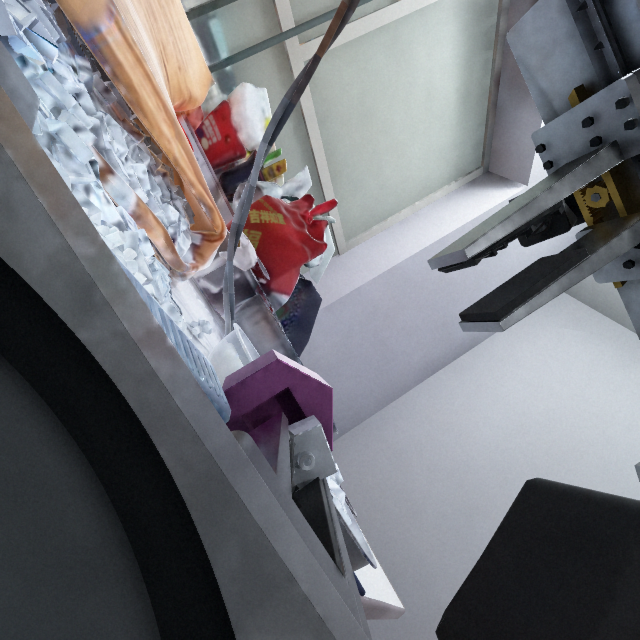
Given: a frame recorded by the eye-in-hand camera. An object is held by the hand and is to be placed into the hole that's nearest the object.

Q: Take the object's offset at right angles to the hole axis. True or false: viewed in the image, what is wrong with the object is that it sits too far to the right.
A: True
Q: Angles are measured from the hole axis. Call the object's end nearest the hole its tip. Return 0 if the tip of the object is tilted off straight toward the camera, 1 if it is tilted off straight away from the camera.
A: 1
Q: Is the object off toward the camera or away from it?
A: away
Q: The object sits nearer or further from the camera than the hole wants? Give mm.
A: Further, 10 mm.
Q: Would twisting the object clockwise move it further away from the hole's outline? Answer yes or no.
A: Yes
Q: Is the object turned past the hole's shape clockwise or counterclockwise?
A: clockwise
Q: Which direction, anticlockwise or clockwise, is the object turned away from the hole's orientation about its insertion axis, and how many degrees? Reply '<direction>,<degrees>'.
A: clockwise,10
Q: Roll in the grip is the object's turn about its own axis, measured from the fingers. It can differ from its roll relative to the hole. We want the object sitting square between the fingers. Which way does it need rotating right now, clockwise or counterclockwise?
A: It needs rotating counterclockwise, by 12°.
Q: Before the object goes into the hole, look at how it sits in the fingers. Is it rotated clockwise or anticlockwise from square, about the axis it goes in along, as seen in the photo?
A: It's rotated clockwise from square.
